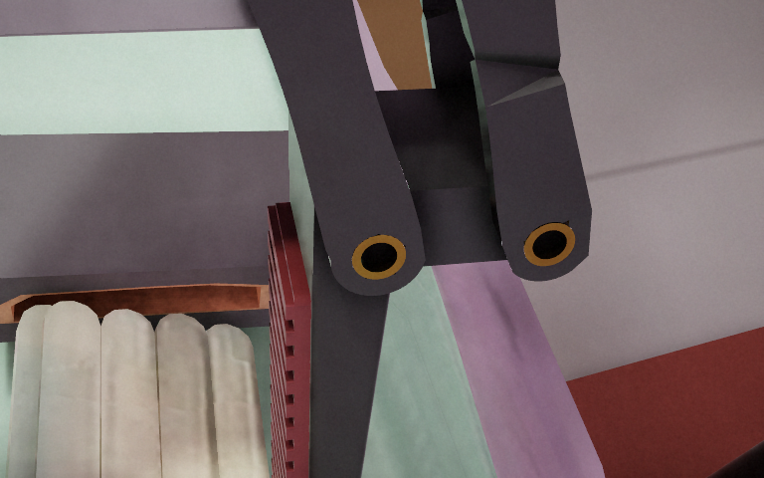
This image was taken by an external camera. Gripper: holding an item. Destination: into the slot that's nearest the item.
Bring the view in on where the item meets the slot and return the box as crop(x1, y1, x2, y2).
crop(0, 58, 420, 478)
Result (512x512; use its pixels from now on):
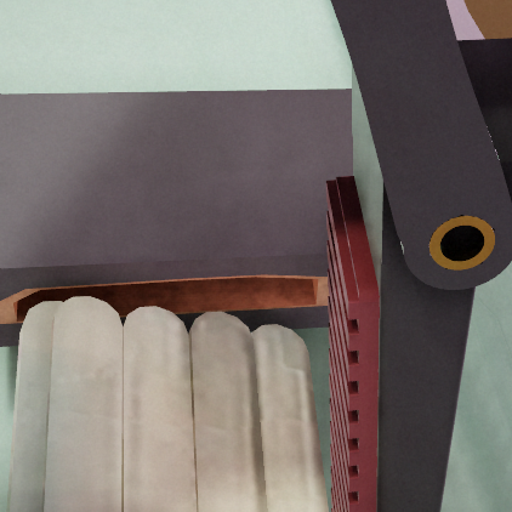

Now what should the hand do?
Turn the item 17° anticlockwise, as seen from its back end. Then guide it straight in.
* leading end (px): [171, 314]
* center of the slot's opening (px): [169, 297]
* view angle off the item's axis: 50°
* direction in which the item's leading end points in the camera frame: [-0.18, -0.71, 0.68]
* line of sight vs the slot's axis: 50°
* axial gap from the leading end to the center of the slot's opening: 3.0 mm
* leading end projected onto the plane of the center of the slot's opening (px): [171, 300]
